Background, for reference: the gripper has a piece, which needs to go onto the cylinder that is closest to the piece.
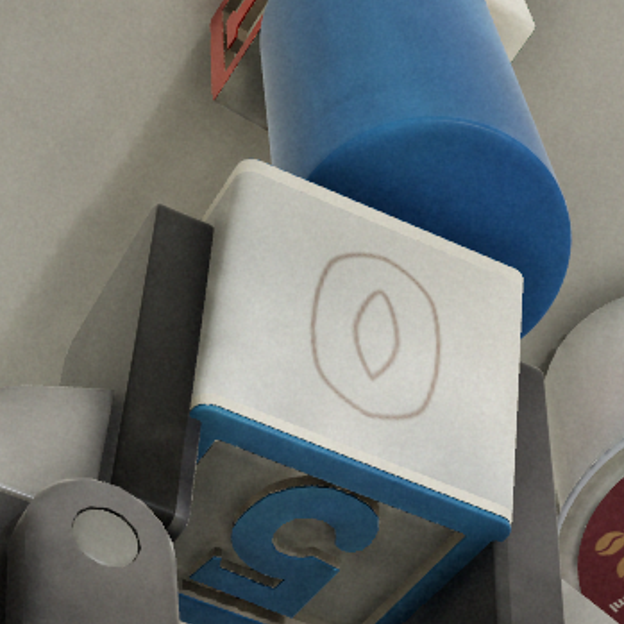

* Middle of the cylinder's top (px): x=427, y=252
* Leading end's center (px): x=317, y=308
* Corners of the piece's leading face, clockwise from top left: x=244, y=152, x=529, y=274, x=379, y=443, x=120, y=340
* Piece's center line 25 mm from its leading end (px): x=287, y=517
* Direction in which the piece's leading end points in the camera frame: [0.13, -0.75, 0.64]
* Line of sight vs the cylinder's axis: 28 degrees
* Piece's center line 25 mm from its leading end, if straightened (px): x=334, y=450
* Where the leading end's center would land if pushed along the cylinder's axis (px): x=311, y=266
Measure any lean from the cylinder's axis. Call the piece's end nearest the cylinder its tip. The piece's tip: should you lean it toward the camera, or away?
away
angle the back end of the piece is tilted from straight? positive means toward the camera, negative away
-17°
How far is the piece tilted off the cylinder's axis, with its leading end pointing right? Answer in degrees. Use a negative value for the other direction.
12
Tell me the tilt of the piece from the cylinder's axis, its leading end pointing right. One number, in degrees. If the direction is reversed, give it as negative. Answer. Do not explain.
12
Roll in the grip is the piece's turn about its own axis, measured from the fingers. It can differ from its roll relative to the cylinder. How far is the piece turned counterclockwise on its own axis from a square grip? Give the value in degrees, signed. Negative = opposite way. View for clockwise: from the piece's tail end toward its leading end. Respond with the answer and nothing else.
1
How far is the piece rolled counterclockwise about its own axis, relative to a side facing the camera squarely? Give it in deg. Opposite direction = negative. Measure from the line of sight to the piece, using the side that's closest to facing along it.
-21
